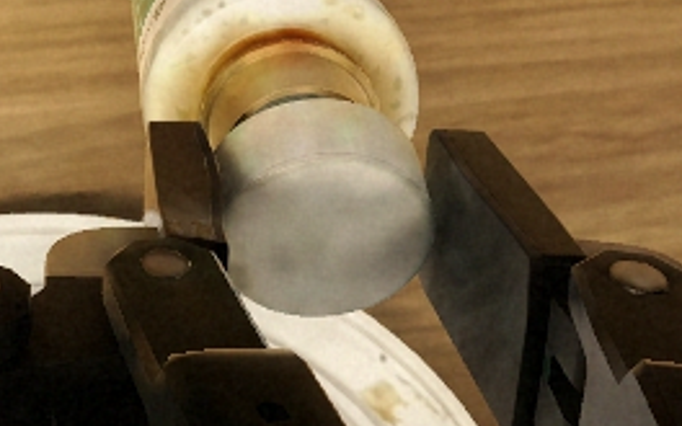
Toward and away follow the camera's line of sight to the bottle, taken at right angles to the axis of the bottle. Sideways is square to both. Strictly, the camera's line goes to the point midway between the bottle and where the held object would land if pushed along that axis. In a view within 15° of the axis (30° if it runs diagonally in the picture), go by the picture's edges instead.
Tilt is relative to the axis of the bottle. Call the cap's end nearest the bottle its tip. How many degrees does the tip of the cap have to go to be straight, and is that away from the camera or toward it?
14.6°, away from the camera

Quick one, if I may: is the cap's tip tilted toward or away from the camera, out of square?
Toward

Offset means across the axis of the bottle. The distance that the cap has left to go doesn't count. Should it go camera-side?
No.

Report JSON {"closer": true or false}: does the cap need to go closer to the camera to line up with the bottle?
{"closer": false}
